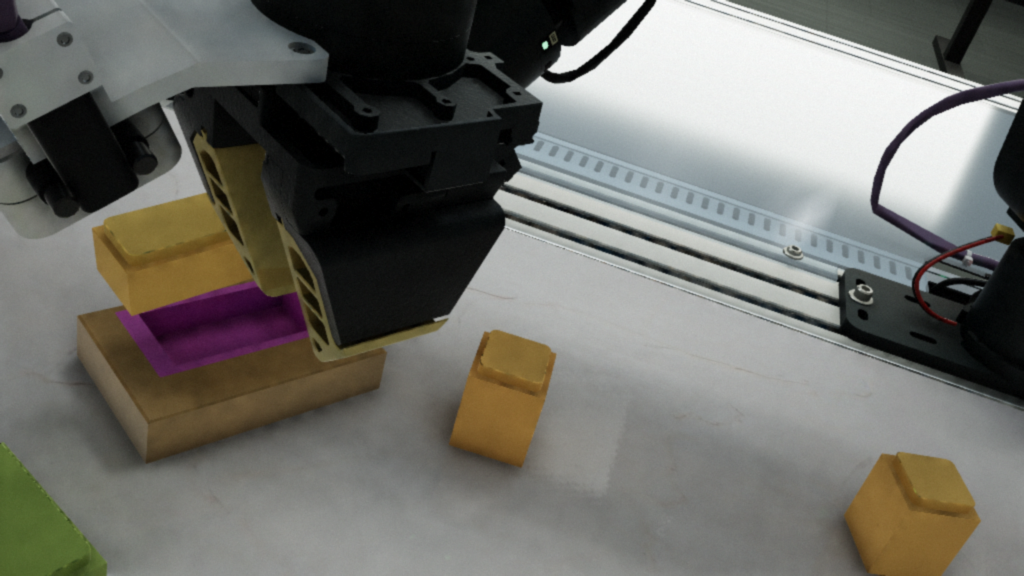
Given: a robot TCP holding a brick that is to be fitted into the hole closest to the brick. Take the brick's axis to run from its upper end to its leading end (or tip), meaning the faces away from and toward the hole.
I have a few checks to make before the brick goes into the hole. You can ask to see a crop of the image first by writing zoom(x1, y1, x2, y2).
zoom(0, 100, 440, 540)
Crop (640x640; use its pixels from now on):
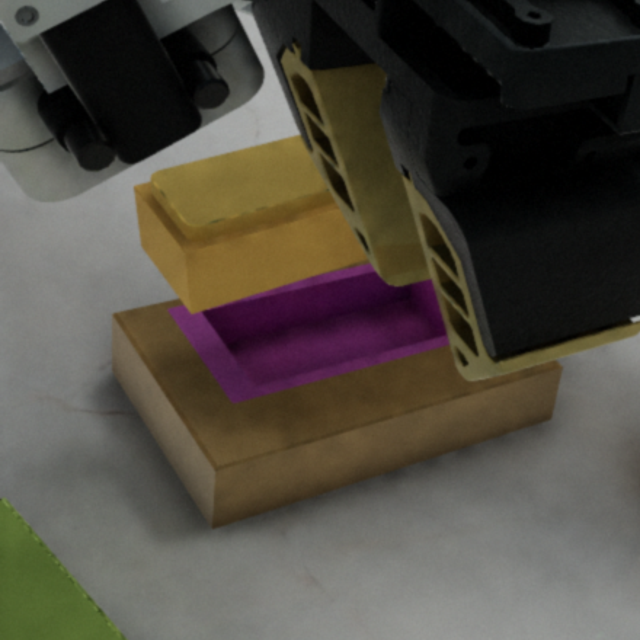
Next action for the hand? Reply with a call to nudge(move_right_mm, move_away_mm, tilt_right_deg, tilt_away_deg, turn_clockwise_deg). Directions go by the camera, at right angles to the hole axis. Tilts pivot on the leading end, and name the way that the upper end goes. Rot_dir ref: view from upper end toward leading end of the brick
nudge(16.5, 10.4, 6, 2, 0)
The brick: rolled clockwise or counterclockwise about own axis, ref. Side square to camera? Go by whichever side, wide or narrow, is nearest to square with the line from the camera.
counterclockwise
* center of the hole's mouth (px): (340, 319)
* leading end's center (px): (285, 244)
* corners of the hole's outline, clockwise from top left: (201, 311), (415, 262), (473, 328), (255, 386)
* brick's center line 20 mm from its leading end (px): (281, 181)
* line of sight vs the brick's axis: 53°
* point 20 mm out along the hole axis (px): (347, 263)
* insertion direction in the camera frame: [-0.24, 0.80, 0.55]
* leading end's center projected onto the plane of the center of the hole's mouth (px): (277, 338)
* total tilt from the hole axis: 6°
